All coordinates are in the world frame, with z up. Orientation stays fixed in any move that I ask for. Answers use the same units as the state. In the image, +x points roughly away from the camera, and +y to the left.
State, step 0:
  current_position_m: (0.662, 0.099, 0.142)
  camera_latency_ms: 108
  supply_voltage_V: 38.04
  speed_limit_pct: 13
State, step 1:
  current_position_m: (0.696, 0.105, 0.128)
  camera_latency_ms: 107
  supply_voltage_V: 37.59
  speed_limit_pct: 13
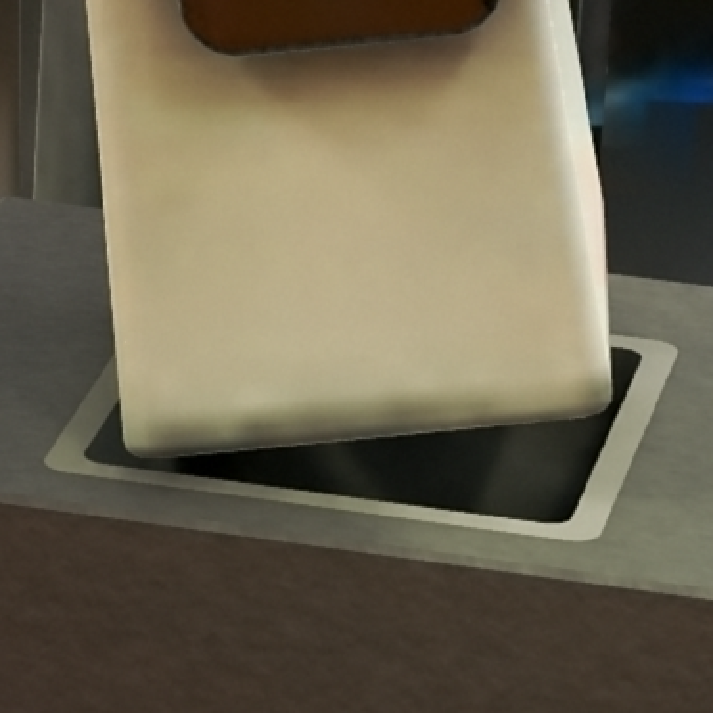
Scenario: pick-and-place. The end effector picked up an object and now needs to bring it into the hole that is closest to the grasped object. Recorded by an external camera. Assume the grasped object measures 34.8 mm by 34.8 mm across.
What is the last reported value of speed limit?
13%

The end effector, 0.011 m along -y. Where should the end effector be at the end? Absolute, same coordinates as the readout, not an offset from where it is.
(0.696, 0.094, 0.128)

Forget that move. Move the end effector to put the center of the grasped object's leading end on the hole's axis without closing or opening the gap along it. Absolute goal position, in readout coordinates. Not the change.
(0.696, 0.105, 0.128)
